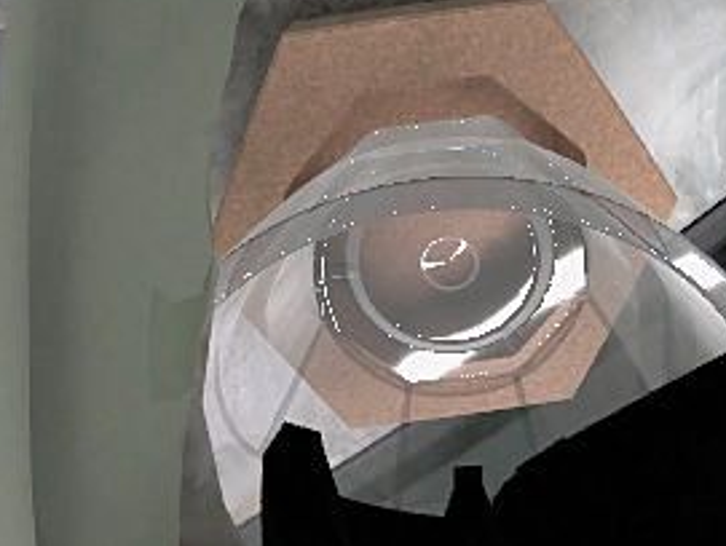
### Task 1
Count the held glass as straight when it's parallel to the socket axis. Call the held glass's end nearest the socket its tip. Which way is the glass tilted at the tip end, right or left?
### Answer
Right
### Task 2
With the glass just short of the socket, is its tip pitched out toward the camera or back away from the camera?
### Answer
Back away from the camera
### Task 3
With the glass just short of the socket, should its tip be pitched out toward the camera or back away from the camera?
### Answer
Out toward the camera
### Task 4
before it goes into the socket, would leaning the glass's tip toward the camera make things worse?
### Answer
no
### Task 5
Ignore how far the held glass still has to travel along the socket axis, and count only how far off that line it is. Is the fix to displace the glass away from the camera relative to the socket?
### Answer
No
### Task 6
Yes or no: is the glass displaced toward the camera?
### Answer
No
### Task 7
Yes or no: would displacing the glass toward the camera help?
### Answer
Yes
